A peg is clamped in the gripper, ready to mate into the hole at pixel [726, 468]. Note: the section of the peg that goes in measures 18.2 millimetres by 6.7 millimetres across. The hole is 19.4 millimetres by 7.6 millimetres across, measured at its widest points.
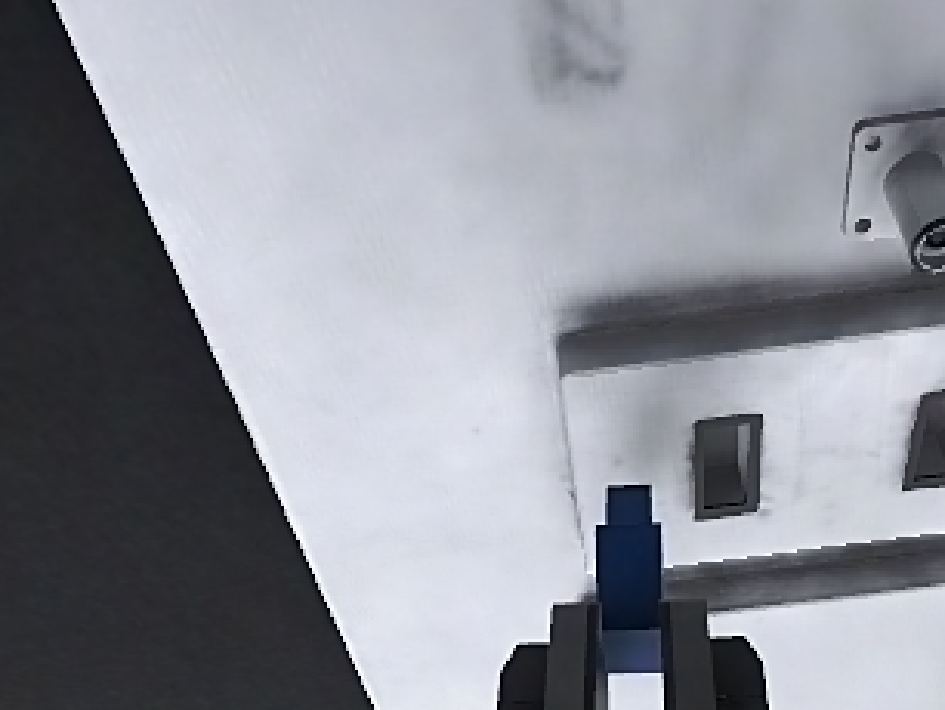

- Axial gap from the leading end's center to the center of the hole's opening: 10.7 mm
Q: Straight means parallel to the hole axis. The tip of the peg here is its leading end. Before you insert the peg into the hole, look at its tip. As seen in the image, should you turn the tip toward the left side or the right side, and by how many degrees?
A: The left side, 5 degrees
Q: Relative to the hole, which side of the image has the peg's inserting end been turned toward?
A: Right
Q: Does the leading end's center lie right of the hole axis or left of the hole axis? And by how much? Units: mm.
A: 16.7 mm left
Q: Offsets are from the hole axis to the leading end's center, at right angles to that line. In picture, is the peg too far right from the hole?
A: No
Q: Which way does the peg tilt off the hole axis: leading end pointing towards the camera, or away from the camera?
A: Away
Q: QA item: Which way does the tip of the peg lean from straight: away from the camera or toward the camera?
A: The tip leans 7° away from the camera.
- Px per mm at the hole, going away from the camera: 4.1
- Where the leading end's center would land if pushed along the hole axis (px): [624, 479]
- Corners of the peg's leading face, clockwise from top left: [606, 485], [650, 483], [655, 568], [614, 570]
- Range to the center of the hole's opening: 19.1 cm
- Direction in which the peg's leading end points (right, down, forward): [0.03, -0.75, 0.66]
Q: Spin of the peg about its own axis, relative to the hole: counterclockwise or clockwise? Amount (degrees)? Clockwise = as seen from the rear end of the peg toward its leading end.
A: 0°
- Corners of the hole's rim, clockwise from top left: [703, 429], [751, 422], [747, 504], [703, 510]
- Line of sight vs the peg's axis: 43°
